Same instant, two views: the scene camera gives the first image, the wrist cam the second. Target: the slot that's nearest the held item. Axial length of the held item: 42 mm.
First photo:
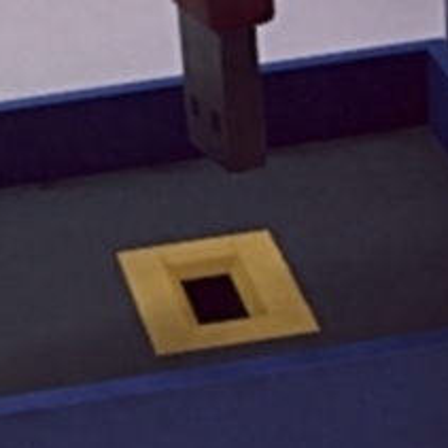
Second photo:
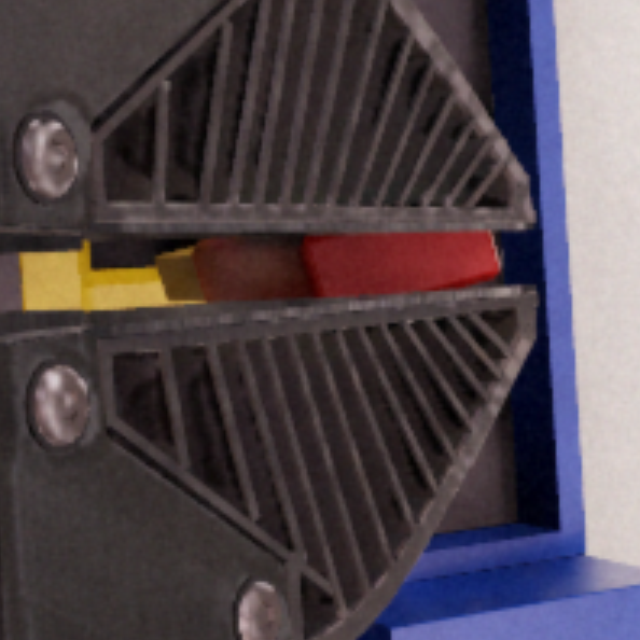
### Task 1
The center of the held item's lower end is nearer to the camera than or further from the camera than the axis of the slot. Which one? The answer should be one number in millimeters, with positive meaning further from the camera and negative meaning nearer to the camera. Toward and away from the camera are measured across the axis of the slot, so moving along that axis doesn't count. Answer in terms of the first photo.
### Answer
0.5

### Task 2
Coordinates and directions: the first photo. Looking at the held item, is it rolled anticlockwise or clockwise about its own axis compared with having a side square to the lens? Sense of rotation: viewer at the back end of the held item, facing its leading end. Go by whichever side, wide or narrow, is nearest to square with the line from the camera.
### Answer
Anticlockwise

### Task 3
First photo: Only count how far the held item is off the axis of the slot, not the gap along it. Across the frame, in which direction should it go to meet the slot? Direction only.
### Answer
left

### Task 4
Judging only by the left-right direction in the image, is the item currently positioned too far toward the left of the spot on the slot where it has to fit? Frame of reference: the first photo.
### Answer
No

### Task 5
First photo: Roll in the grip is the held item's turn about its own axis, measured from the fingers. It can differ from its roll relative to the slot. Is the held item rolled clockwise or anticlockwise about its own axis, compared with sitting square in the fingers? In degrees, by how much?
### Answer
Anticlockwise, 12.9°

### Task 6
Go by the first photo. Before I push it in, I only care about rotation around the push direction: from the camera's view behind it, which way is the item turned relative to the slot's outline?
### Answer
Counterclockwise

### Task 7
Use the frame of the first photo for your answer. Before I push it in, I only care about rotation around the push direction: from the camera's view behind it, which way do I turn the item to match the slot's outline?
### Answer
Clockwise

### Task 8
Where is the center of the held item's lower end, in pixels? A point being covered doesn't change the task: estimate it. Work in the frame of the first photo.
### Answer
(227, 154)

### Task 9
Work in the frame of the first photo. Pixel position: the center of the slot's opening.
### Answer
(214, 289)

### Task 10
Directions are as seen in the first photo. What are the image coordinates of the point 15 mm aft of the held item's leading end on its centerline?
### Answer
(216, 22)

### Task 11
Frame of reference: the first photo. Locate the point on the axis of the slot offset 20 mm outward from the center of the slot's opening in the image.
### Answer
(203, 122)

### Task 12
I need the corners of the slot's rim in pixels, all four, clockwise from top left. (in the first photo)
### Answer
(168, 266), (235, 256), (263, 313), (193, 324)

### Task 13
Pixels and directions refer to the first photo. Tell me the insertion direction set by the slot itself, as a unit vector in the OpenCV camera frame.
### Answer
[0.09, 0.85, 0.52]

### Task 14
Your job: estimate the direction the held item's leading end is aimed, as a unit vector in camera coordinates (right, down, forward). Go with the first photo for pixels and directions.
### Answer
[0.11, 0.85, 0.51]

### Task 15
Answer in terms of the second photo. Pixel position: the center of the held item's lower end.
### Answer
(221, 263)

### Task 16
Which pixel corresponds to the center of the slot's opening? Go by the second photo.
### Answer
(163, 238)

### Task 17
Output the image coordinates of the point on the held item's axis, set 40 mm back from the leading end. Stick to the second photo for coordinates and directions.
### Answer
(396, 258)

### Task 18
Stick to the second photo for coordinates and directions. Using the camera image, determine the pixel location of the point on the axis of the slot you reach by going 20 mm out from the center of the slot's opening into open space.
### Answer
(233, 238)

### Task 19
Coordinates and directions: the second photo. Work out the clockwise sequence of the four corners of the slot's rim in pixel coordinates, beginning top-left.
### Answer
(80, 202), (237, 197), (243, 272), (86, 281)

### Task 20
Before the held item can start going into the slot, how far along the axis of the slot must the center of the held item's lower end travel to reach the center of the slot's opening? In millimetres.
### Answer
15.8 mm

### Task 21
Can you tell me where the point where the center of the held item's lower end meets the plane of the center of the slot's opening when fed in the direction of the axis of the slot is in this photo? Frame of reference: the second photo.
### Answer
(166, 262)

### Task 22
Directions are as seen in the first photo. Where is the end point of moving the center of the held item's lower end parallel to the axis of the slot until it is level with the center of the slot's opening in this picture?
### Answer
(236, 286)

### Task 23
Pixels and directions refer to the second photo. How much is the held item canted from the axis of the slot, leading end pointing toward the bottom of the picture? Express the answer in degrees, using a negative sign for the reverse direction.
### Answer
1.0
